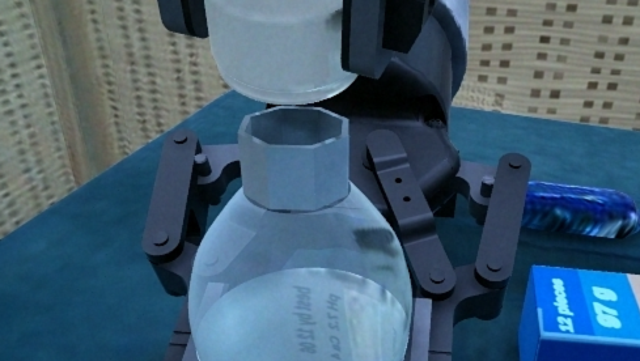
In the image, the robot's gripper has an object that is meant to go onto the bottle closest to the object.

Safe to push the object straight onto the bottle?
Not yet. Swing the object's tail end 18° further from the camera, pivoting on its bottom. Then slide it straight on.
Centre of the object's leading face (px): (290, 60)
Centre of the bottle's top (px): (294, 125)
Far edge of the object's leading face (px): (288, 21)
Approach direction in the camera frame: [-0.06, 0.84, 0.54]
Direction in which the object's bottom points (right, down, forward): [-0.09, 0.63, 0.77]
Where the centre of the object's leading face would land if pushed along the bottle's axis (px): (294, 125)
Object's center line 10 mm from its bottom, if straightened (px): (288, 11)
